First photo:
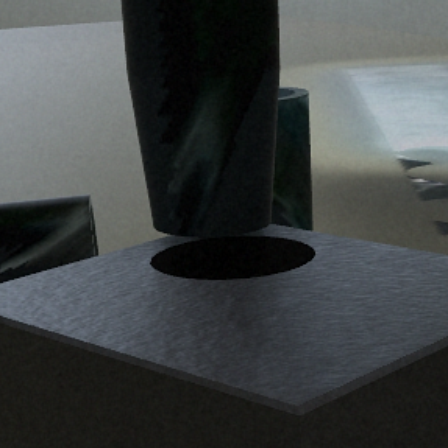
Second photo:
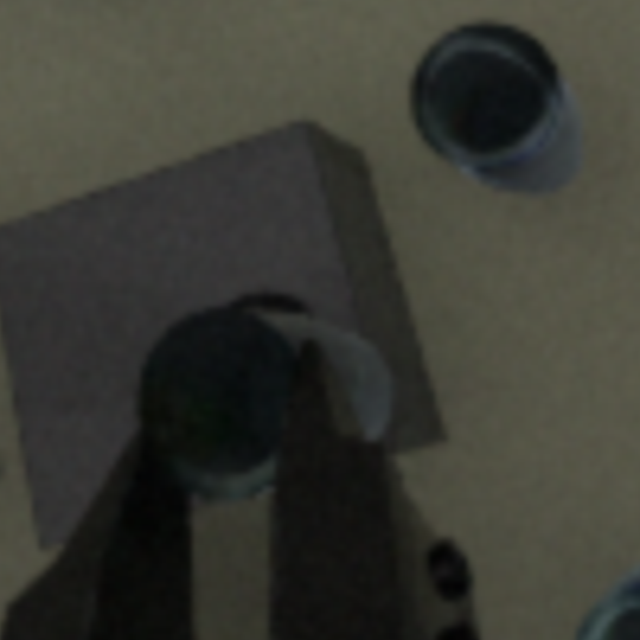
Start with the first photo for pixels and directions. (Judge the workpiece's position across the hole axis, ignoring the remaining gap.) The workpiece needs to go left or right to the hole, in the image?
Right
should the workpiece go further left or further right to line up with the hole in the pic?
further right
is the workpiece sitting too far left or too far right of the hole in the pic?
too far left
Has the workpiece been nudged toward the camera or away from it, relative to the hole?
Away from it
